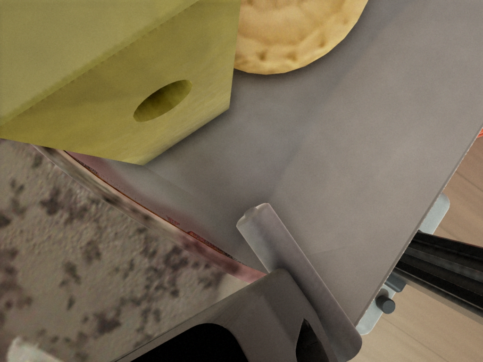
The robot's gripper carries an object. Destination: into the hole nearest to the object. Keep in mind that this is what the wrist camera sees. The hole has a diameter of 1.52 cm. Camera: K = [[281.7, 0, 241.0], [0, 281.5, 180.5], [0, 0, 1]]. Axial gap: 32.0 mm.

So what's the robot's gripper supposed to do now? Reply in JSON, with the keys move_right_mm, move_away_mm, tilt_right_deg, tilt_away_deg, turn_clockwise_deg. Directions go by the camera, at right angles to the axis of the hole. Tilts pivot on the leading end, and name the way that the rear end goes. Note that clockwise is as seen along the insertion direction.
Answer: {"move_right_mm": -2.2, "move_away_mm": -7.0, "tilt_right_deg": -1, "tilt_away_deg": -1, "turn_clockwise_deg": 0}
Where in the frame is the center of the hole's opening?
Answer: [163, 101]
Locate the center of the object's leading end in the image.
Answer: [249, 210]
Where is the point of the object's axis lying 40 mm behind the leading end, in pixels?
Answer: [335, 333]
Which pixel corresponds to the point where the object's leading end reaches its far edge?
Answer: [247, 207]
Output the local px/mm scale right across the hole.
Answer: 4.5
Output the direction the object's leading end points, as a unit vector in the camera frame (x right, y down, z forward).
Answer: [-0.57, -0.82, -0.07]
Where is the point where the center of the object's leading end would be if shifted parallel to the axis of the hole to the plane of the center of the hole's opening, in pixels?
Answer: [176, 104]
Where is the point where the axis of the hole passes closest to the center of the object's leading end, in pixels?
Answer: [244, 219]
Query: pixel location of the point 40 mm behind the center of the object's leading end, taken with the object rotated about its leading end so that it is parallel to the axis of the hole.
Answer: [336, 336]
